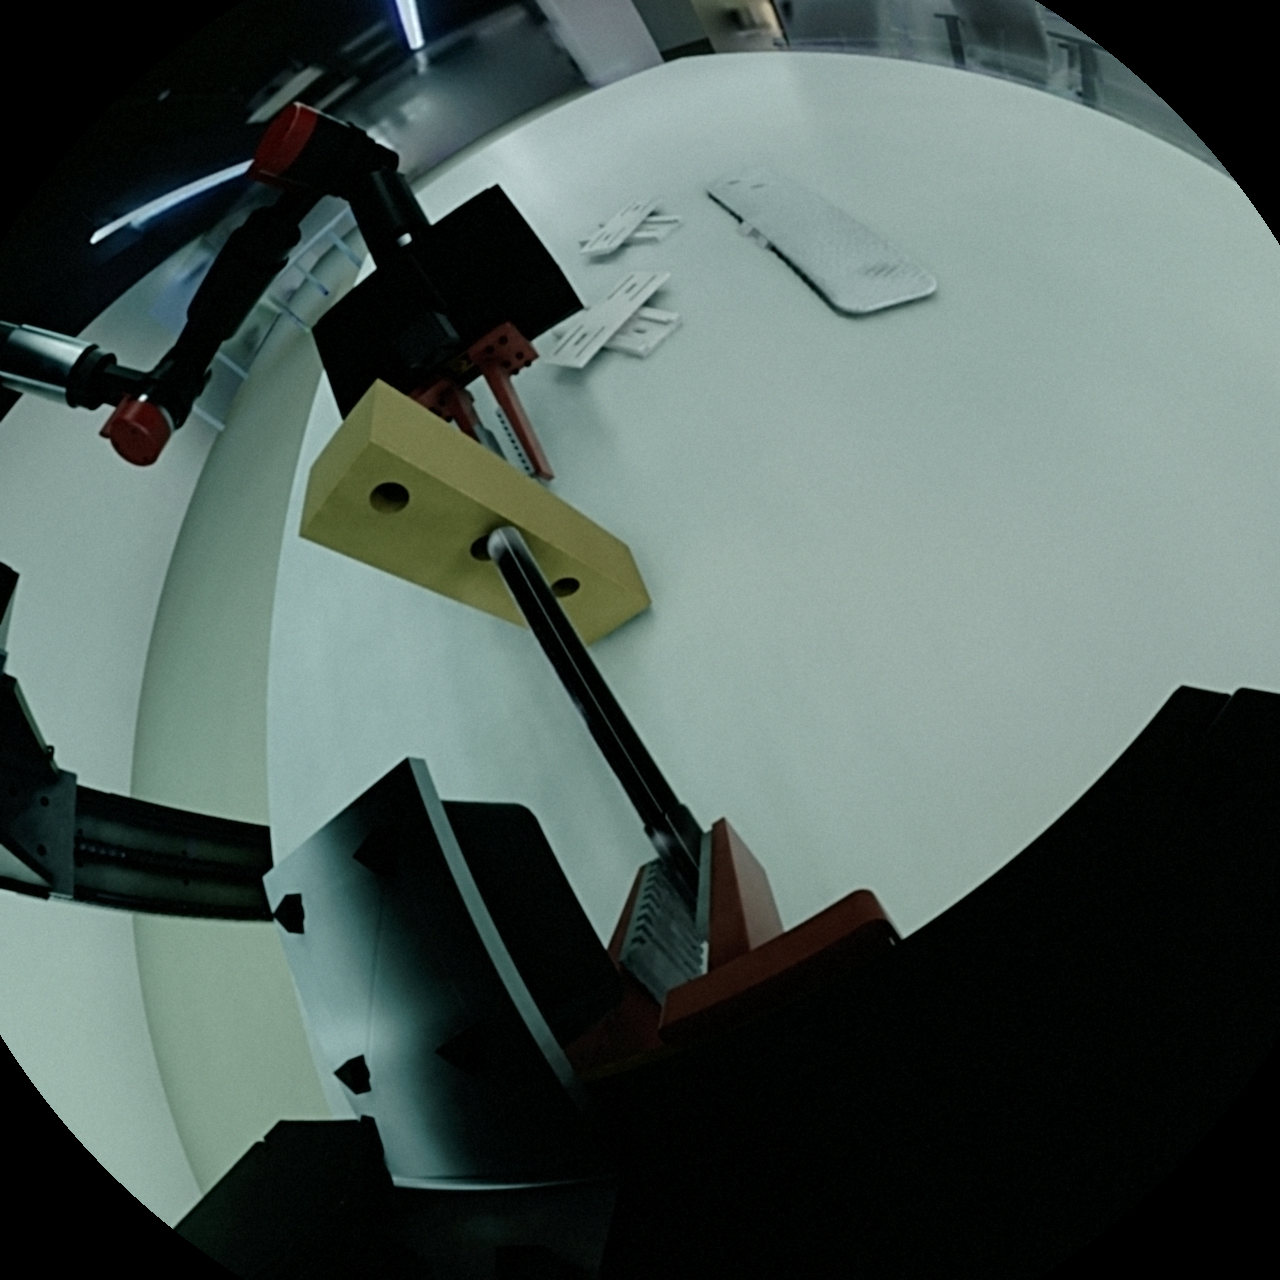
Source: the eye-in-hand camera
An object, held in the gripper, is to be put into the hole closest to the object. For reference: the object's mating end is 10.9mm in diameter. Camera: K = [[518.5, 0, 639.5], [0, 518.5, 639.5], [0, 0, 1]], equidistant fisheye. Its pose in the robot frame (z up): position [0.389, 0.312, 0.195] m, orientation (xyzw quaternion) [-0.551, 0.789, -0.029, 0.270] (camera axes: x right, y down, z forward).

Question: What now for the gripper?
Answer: Tilt the object's back end 13.1 degrees left and 4.1 degrees to the near side, pivoting on its leading end. Move the object 5 mm left and 8 mm to the far side. Then slide it straight in.

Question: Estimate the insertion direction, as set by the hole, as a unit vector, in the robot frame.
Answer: [1.00, 0.08, 0.00]

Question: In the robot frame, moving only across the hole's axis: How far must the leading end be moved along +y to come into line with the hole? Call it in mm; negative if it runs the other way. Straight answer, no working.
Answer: 8

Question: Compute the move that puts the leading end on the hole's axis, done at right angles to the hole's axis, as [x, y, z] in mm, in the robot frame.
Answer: [-0.6, 8.0, -4.6]

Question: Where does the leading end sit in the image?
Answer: [500, 536]

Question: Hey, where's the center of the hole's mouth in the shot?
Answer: [487, 548]

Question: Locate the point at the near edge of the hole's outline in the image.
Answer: [485, 536]

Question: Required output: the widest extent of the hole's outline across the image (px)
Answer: 36 px

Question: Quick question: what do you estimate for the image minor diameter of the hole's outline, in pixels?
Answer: 24 px

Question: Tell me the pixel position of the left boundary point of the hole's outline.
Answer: [470, 552]

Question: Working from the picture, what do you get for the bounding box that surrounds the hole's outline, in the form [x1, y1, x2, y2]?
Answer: [470, 535, 505, 560]

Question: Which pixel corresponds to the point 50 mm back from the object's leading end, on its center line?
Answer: [573, 665]

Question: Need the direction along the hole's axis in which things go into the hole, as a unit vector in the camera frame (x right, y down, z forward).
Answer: [-0.31, -0.82, 0.48]

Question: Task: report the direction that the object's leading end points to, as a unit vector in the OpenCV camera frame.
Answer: [-0.51, -0.78, 0.35]

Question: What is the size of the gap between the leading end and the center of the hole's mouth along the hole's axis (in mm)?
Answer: 4 mm

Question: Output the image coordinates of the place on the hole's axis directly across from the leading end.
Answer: [489, 556]

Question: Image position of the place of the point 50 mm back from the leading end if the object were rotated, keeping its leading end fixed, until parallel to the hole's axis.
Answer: [532, 674]

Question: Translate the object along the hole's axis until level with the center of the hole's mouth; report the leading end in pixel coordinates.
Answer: [498, 528]
